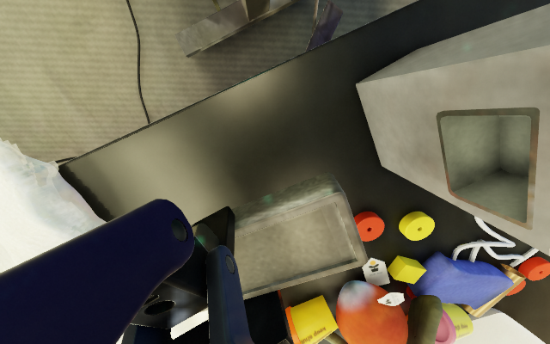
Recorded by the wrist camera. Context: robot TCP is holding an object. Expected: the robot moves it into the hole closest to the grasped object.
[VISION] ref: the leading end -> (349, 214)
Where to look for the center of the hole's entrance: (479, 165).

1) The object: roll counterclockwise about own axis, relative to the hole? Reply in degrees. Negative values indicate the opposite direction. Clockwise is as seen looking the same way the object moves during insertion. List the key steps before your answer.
Across its leading end, its midline runs from (336, 176) to (360, 245)
Matched to the hole, that would run from (336, 177) to (360, 244)
So it's rolled about 1° counterclockwise
Answer: 1

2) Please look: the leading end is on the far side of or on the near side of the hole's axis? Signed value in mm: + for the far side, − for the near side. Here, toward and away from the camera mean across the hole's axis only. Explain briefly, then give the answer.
Leading end at (349, 214), hole at (479, 165)
Gap along the axis ≈ 63.4 mm
Pushed straight in, it lands at (468, 158)
Its miss has a component of 2.3 px to the far side
Scale that way ≈ 1.71 px/mm
Offset = 2.3 / 1.71 = 1.3 mm
Answer: 1.3

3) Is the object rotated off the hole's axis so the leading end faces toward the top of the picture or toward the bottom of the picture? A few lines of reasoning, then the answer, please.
Leading end at (349, 214)
50 mm back along its center line: (266, 240)
If it were straight, that would be at (268, 251)
The difference has a component of 12.0 px toward the top of the picture
At about 1.82 px/mm, that's 12.0 / 1.82 = 6.6 mm
Its tail end leans asin(6.6 / 50) = 8° that way, so its leading end points toward the bottom of the picture
Answer: Down
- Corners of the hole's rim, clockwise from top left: (438, 111), (531, 116), (526, 227), (451, 191)
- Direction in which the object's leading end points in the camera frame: [0.91, -0.36, -0.22]
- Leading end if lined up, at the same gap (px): (354, 222)
